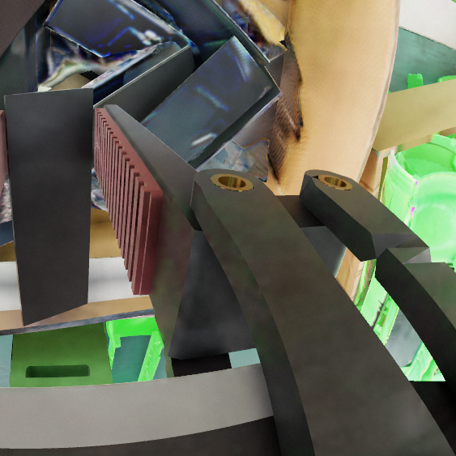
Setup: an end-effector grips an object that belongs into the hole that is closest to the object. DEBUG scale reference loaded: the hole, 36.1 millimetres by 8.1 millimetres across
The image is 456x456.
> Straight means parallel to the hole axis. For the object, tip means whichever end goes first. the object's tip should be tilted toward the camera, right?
no
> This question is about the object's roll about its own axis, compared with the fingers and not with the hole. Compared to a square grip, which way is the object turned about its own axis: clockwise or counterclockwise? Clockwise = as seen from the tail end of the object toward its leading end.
Counterclockwise
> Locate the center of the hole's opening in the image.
(57, 371)
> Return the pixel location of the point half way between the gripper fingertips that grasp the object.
(50, 140)
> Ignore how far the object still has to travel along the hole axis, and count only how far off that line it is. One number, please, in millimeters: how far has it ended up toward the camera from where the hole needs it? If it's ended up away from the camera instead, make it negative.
+8.0 mm
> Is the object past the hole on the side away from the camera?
No
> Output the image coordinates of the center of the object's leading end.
(55, 312)
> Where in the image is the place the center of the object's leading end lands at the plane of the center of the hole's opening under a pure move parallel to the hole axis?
(57, 383)
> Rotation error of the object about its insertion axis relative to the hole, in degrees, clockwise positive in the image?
-26
